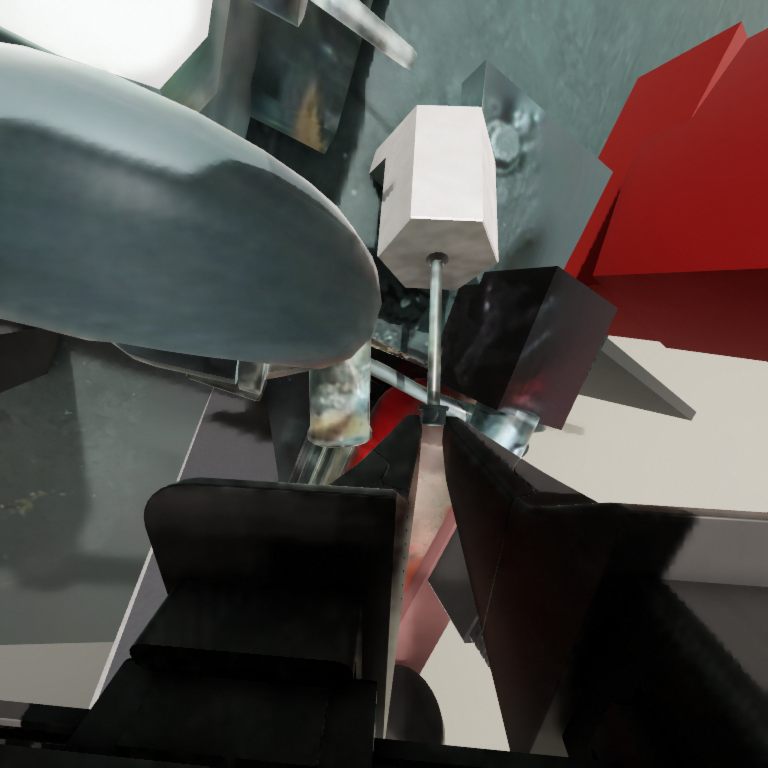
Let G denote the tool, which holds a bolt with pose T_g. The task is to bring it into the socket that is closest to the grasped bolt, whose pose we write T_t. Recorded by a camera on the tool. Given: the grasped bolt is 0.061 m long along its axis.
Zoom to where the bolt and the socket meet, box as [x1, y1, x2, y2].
[360, 200, 490, 330]
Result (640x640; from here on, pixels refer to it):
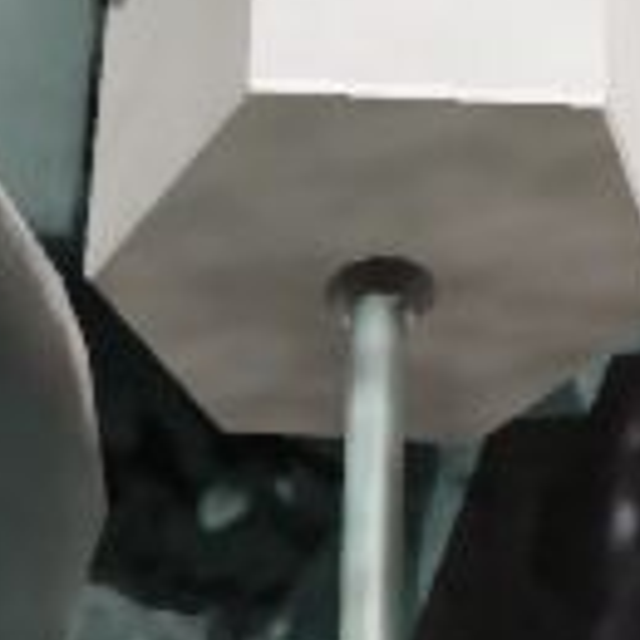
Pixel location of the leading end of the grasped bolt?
(377, 306)
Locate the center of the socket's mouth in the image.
(380, 294)
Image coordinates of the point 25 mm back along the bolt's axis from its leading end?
(370, 616)
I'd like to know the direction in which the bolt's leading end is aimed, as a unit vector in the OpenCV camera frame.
[0.05, -0.98, 0.19]
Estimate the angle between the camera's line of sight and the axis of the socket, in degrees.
53°
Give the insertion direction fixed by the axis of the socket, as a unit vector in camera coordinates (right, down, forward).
[0.07, -0.96, 0.26]
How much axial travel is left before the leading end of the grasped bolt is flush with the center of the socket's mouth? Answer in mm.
1.2 mm
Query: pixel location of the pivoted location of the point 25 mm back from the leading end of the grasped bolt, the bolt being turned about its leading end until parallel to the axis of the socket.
(368, 605)
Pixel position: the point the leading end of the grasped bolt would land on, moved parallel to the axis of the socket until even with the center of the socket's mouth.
(378, 292)
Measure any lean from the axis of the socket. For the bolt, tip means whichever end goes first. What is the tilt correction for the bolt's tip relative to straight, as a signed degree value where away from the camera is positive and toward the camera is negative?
+4°
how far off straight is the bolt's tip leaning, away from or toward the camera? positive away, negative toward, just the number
-4°
